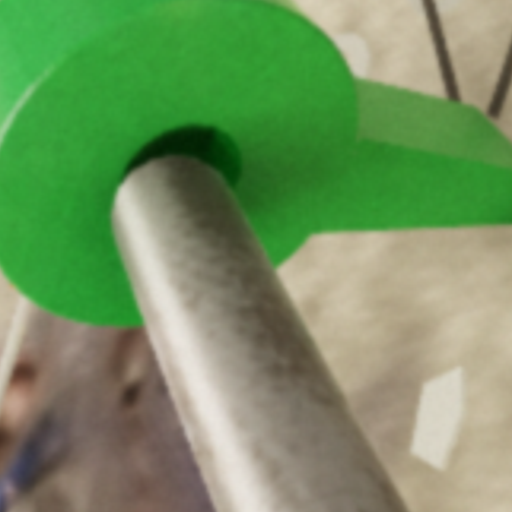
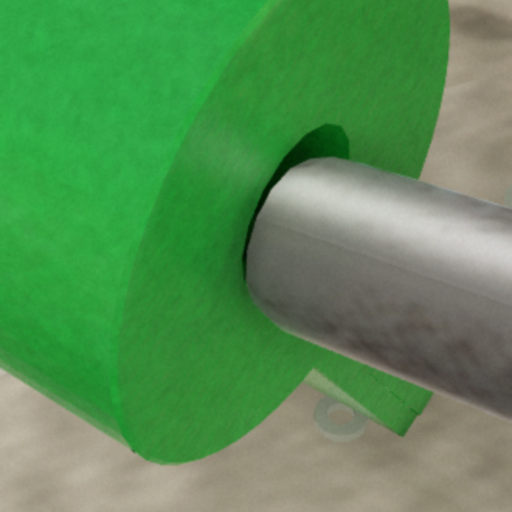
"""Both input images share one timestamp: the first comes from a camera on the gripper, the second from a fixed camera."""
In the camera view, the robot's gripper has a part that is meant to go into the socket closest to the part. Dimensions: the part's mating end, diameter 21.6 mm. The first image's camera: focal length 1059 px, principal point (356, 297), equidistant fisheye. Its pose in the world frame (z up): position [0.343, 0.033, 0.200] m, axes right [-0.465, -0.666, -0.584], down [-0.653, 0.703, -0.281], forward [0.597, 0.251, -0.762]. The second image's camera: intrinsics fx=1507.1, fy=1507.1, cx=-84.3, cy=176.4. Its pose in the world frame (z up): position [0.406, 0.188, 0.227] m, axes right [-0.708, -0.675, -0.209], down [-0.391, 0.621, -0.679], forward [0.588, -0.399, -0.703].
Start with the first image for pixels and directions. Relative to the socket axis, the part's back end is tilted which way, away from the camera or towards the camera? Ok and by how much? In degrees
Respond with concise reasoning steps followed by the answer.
Leading end at (168, 204)
50 mm back along its center line: (254, 391)
If it were straight, that would be at (290, 409)
The difference has a component of 29.9 px towards the camera
At about 3.96 px/mm, that's 29.9 / 3.96 = 7.6 mm
Its back end leans asin(7.6 / 50) = 9° that way, so its leading end points away from the camera
Answer: 9 deg towards
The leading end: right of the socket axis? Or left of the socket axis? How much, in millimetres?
4.3 mm left
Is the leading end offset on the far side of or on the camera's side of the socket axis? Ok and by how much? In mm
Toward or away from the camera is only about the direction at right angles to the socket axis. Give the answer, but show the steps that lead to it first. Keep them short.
The first image: leading end at (168, 204), socket at (181, 179)
The second image: leading end at (295, 237), socket at (297, 210)
Let g be the gap along the axis, d the offset away from the first image's camera, and s the offset to the right in the first image
s ≈ -4.3 mm
In the first image it looks 2.6 mm out along the axis: 0.68 g + 0.73 d + 0.01 s = 2.6
In the second image it looks 3.1 mm across the axis (down is positive): 0.87 d - 0.49 s = 3.1
Solving: g = 2.7 mm, d = 1.1 mm
Answer: 1.1 mm to the far side
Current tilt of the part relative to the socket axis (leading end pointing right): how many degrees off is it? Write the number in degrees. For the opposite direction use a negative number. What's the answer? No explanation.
3
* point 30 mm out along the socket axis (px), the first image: (249, 289)
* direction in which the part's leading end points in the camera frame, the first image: [-0.37, -0.59, 0.72]
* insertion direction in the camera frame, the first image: [-0.46, -0.65, 0.60]
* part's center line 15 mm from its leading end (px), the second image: (407, 277)
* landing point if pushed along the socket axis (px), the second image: (276, 228)
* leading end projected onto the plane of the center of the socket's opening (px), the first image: (163, 195)
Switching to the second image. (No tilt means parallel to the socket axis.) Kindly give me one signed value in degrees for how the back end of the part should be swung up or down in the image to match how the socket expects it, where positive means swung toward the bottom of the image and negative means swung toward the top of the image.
+6°
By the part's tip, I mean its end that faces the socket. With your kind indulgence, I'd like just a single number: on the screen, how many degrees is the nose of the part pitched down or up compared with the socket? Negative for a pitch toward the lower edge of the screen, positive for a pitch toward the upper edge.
-6°
